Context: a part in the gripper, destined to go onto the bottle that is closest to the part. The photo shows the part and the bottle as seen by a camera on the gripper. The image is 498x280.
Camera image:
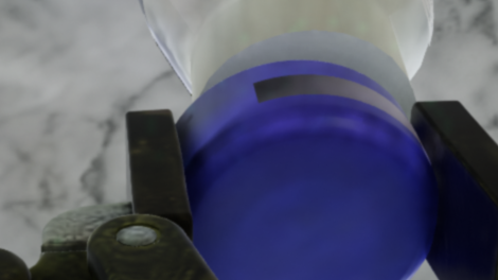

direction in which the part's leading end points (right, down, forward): [-0.03, -0.47, 0.88]
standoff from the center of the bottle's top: 10.3 mm
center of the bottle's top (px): [304, 122]

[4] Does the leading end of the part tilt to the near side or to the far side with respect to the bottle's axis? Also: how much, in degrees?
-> 5.4 deg to the far side

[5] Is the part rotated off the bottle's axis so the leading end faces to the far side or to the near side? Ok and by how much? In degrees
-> 5.4 deg to the far side

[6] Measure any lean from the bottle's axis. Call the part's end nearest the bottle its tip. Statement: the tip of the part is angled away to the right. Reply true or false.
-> false

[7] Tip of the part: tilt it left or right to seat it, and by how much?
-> Right by 5.0°
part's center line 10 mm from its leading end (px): [297, 204]

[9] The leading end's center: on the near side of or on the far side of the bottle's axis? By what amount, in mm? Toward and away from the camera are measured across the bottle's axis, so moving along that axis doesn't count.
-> 0.4 mm to the far side
